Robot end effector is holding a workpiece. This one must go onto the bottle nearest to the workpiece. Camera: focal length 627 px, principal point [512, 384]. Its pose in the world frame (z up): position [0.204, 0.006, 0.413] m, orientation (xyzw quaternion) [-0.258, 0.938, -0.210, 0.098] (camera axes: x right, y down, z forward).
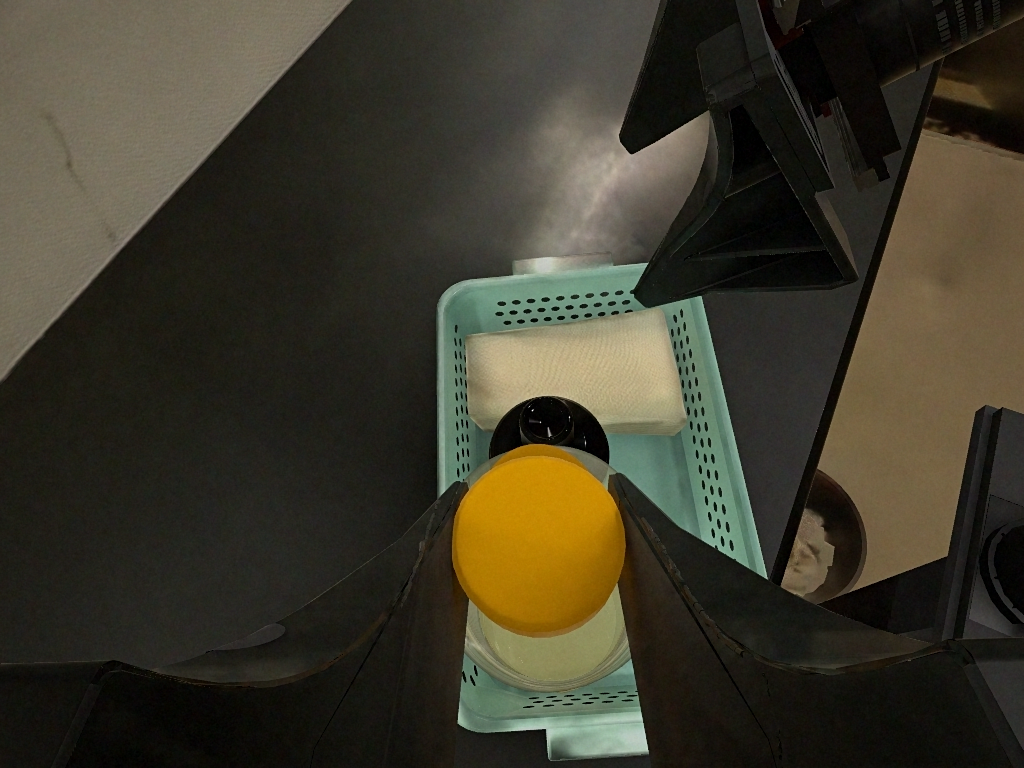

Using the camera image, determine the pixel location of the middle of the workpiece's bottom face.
[539, 552]
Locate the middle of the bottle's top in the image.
[537, 494]
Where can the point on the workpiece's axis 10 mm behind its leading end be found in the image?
[537, 542]
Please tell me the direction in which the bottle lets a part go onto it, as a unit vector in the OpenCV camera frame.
[0.07, 0.44, 0.89]
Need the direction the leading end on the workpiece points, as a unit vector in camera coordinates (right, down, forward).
[0.07, 0.44, 0.90]
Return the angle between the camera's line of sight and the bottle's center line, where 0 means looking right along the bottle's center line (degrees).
16
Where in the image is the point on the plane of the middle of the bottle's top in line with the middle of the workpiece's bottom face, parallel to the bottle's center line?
[542, 568]
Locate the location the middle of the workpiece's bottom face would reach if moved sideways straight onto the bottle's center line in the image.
[533, 471]
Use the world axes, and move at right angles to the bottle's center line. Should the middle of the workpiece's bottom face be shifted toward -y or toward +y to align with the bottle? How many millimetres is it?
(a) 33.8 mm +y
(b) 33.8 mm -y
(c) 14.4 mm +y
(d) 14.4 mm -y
d
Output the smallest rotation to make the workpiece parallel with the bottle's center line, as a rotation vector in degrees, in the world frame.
[0, 0, 0]
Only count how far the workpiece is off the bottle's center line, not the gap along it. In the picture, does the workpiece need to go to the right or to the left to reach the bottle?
It needs to go to the left.
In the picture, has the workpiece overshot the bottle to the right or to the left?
It has overshot to the right.
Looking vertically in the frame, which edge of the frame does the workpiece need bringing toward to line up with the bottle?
The top edge
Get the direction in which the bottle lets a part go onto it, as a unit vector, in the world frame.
[0.00, 0.00, -1.00]
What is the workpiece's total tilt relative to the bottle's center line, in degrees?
1
